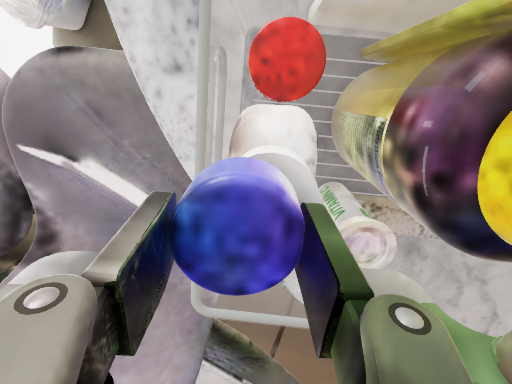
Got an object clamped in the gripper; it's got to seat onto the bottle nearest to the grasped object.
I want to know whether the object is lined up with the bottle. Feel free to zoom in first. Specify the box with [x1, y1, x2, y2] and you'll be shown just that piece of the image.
[80, 70, 360, 350]
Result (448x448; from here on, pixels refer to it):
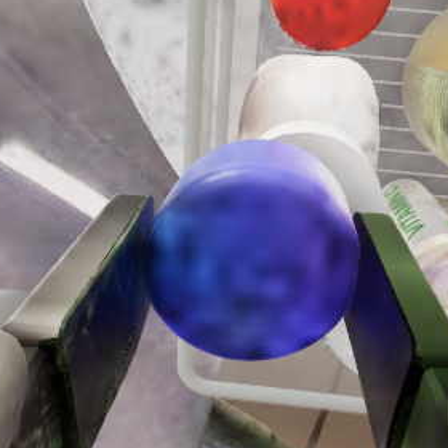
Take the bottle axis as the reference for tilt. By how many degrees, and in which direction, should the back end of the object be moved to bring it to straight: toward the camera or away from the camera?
5°, toward the camera
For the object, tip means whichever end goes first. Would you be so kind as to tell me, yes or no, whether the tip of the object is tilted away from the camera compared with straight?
No
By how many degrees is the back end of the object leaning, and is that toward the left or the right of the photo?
4°, toward the right.
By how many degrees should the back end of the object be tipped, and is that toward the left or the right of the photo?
4°, toward the left.
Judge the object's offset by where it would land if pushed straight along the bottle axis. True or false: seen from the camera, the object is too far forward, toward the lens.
False
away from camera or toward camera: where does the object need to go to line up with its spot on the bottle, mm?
toward camera, 2.7 mm
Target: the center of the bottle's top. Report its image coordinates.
[302, 215]
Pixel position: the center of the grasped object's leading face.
[256, 231]
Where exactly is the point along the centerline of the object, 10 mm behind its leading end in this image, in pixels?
[254, 257]
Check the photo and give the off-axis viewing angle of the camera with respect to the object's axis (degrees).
29
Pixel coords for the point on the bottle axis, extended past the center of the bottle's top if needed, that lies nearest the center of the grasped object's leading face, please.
[302, 225]
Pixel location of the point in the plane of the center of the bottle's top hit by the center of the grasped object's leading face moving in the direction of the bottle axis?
[259, 221]
